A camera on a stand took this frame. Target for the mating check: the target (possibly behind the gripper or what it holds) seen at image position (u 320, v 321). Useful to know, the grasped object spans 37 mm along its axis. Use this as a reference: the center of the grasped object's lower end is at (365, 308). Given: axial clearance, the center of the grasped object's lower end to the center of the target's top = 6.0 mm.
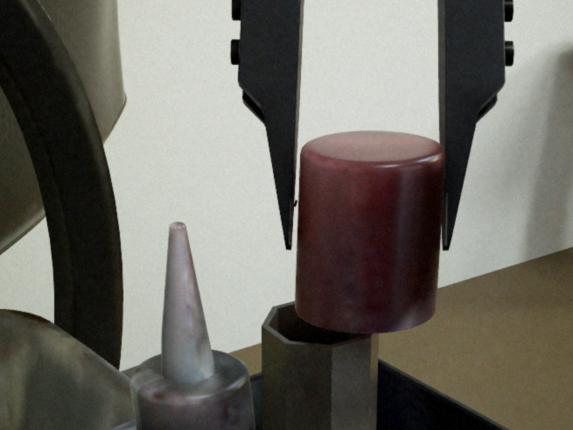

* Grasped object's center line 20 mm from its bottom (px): (367, 221)
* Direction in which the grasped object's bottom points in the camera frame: [-0.01, 0.96, 0.27]
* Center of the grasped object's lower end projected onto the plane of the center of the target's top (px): (365, 333)

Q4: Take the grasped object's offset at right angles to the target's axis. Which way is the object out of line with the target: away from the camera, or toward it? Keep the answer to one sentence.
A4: It is out of line toward the camera.

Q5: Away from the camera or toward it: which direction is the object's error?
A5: Toward the camera.

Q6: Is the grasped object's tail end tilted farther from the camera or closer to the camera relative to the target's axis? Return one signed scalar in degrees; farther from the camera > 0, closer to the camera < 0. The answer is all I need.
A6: 5.0

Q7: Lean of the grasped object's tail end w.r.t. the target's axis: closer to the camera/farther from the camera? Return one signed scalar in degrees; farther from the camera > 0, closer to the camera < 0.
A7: 5.0
